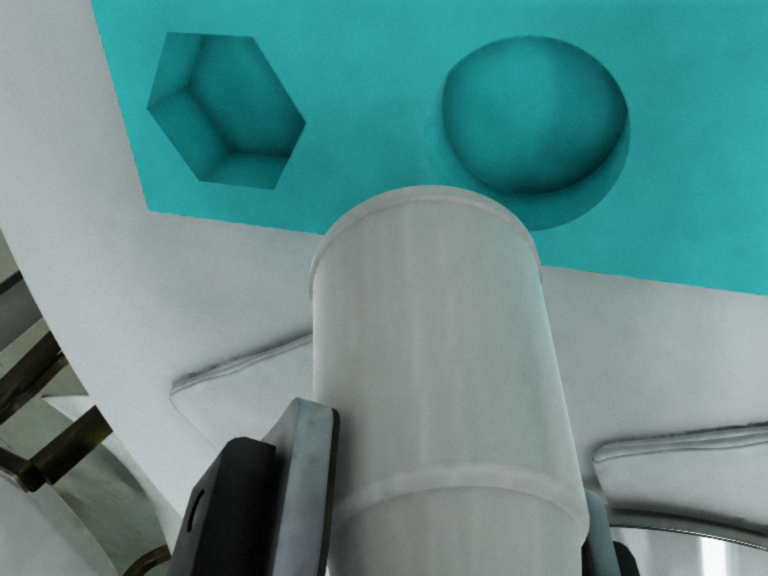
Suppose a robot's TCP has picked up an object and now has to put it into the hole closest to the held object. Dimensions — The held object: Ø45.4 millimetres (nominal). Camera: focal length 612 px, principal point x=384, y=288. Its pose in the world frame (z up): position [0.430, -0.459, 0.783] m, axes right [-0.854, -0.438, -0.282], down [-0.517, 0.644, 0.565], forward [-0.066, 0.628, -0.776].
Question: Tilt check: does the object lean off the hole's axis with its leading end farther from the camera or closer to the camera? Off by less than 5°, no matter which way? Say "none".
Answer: none
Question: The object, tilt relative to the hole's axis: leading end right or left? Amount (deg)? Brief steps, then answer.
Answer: Leading end at x=424, y=284
50 mm back along its center line: x=449, y=522
If it were straight, that would be at x=337, y=493
The difference has a component of 115.9 px right
At about 7.5 px/mm, that's 115.9 / 7.5 = 15.5 mm
Its back end leans asin(15.5 / 50) = 18° that way, so its leading end points left
=> 18° left
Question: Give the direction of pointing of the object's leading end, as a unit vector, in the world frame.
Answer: [0.30, 0.07, -0.95]
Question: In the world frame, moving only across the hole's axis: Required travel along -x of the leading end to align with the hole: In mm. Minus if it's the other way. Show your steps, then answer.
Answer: Move right ≈ 9.5 mm, along [-0.97, -0.26, 0.00]
Move farther from the camera ≈ -17.2 mm, along [-0.26, 0.97, 0.00]
x: 9.5 × -0.97 + -17.2 × -0.26 = -4.7 mm
=> +4.7
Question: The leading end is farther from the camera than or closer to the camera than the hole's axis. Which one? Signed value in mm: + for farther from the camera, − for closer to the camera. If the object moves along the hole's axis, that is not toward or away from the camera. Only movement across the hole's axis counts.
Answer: +17.2
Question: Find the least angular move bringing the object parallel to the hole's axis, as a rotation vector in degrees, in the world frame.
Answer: [-4, 18, 0]
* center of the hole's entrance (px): x=522, y=142
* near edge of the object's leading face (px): x=456, y=185
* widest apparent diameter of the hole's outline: 207 px
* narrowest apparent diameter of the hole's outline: 195 px
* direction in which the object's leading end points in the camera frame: [-0.02, -0.65, 0.76]
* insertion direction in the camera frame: [0.28, -0.56, 0.78]
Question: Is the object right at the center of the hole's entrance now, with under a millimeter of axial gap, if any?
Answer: no
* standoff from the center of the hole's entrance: 40.4 mm
